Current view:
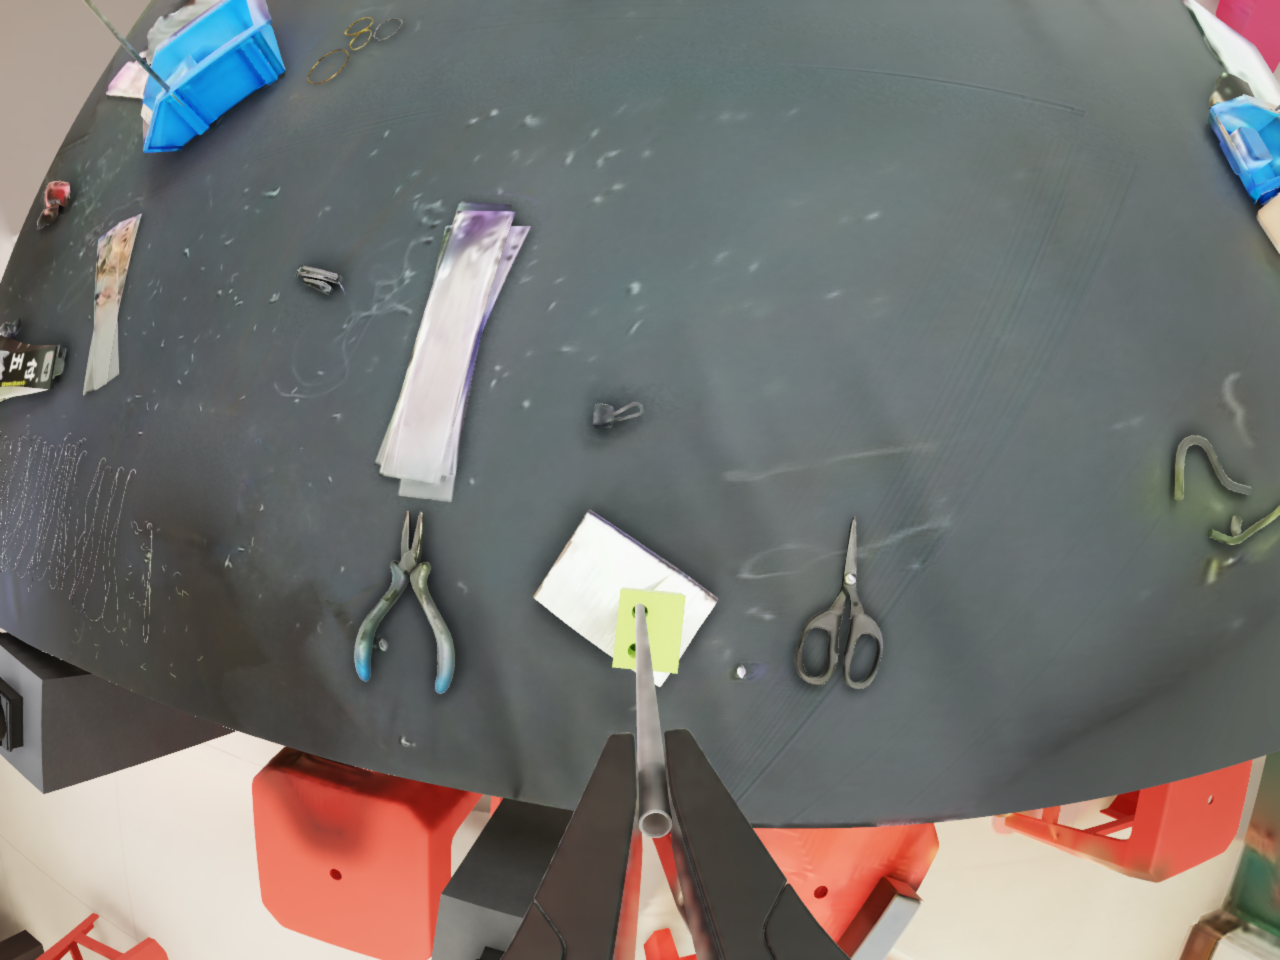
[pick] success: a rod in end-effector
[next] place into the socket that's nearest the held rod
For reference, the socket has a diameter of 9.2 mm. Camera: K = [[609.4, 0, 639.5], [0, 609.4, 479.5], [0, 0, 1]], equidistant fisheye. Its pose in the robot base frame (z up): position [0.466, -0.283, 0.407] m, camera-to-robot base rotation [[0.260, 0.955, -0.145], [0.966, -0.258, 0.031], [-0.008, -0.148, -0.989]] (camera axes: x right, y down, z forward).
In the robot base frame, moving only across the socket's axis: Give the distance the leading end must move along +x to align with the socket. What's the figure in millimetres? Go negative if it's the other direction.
4

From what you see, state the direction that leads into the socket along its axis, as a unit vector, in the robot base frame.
[0.00, 0.00, -1.00]

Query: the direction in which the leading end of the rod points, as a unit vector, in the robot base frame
[-0.08, 0.00, -1.00]

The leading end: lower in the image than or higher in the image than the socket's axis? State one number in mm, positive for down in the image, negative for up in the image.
-4

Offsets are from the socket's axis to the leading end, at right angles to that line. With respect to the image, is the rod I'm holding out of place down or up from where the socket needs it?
up

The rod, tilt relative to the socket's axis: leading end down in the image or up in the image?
Up

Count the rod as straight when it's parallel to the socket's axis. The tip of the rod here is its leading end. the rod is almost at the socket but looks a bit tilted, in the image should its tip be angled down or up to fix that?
its tip should be angled down.

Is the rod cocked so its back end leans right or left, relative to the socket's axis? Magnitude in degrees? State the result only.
1 deg right

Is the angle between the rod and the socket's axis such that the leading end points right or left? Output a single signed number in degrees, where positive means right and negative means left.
-1

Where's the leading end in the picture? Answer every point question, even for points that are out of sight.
(639, 608)

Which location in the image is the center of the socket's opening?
(639, 612)

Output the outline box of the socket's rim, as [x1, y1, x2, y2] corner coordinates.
[631, 604, 647, 620]

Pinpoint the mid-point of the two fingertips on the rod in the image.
(645, 748)

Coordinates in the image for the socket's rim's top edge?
(639, 604)

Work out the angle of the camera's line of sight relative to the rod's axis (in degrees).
8

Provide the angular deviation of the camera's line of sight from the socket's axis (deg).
4

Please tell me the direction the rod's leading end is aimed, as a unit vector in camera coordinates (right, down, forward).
[-0.01, 0.07, 1.00]

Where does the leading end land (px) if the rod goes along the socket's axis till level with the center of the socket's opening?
(640, 605)

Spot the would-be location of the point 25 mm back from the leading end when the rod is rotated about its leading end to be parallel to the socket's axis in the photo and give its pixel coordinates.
(639, 611)

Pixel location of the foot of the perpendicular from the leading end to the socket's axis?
(639, 615)
